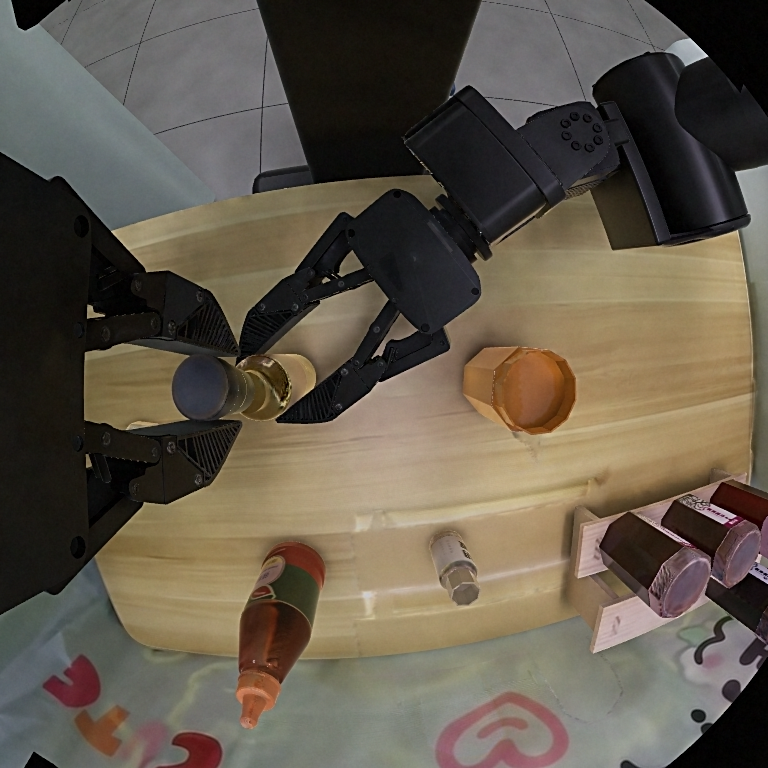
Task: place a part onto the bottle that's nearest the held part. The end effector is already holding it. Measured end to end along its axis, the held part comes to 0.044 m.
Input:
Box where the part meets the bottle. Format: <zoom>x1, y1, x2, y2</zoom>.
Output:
<zoom>190, 320, 290, 420</zoom>
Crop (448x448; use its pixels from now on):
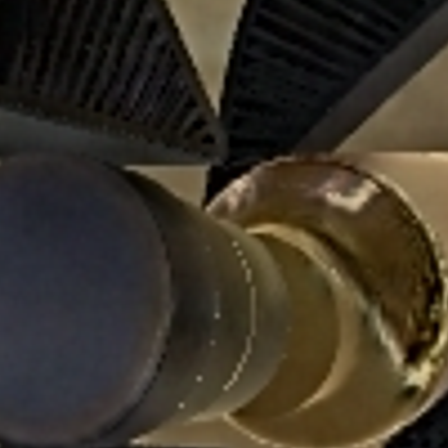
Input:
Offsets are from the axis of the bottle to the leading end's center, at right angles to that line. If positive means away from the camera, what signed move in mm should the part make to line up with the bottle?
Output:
-5.1 mm
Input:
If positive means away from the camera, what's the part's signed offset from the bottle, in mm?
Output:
+5.1 mm
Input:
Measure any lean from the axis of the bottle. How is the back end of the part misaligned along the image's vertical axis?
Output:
Tilted up
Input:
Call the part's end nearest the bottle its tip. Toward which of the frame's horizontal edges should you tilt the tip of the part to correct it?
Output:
Toward the top edge
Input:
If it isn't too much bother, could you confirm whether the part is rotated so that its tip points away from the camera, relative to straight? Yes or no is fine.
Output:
No
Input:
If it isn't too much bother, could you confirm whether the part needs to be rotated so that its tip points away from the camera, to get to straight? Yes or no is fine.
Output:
Yes
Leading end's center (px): (199, 317)
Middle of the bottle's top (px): (251, 326)
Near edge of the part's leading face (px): (288, 289)
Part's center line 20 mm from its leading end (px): (134, 313)
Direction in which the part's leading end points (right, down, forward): [0.02, 0.05, 1.00]
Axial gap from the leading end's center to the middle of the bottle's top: 0.0050 m
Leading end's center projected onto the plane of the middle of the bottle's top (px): (211, 314)
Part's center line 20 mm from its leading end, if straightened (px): (144, 334)
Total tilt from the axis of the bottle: 8.1°
